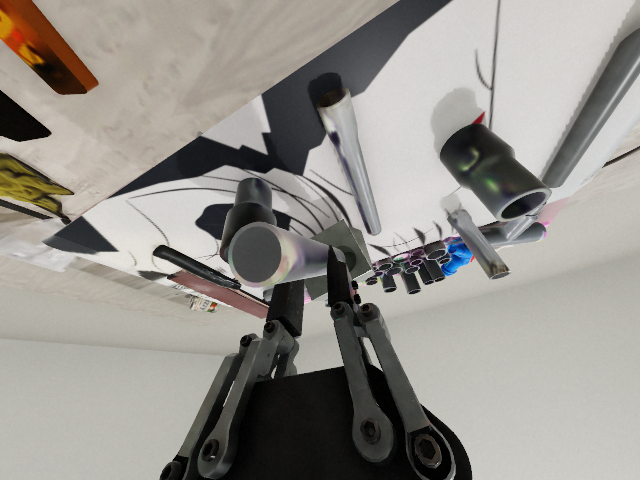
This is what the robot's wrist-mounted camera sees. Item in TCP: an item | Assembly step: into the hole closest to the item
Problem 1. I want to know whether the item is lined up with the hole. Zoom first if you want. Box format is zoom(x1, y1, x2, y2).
zoom(290, 200, 390, 300)
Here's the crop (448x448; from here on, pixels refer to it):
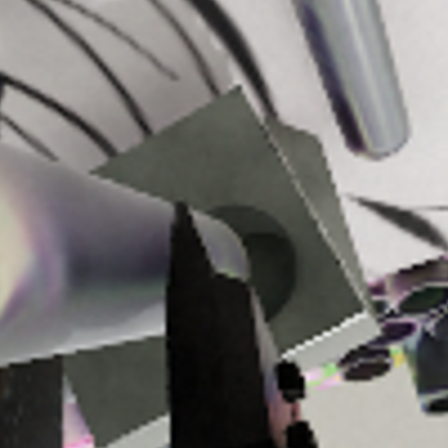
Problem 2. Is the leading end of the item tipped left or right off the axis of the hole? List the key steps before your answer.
Leading end at [193, 270]
50 mm back along its center line: [135, 265]
If it were straight, that would be at [123, 225]
The difference has a component of 11.0 px right
At about 5.15 px/mm, that's 11.0 / 5.15 = 2.1 mm
Its tail end leans asin(2.1 / 50) = 2° that way, so its leading end points left
Answer: left
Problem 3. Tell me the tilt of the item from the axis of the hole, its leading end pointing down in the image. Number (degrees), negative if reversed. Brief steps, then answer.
Leading end at [193, 270]
50 mm back along its center line: [135, 265]
If it were straight, that would be at [123, 225]
The difference has a component of 40.1 px down in the image
At about 5.34 px/mm, that's 40.1 / 5.34 = 7.5 mm
Its tail end leans asin(7.5 / 50) = 9° that way, so its leading end points up in the image
Answer: -9
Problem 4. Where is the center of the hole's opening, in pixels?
[232, 267]
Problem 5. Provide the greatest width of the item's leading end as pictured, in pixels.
112 px
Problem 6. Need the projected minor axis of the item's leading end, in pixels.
108 px
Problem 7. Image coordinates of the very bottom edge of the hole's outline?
[233, 333]
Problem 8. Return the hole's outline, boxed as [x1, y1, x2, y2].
[169, 204, 296, 332]
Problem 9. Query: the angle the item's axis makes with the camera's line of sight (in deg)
12°
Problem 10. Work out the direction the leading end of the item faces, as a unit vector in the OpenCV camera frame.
[0.27, 0.11, 0.96]
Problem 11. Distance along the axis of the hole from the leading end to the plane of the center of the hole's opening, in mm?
Hard to tell from this far: about 0 to 11 mm. A closer look would help.
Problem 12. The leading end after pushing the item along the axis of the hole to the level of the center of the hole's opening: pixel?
[199, 273]
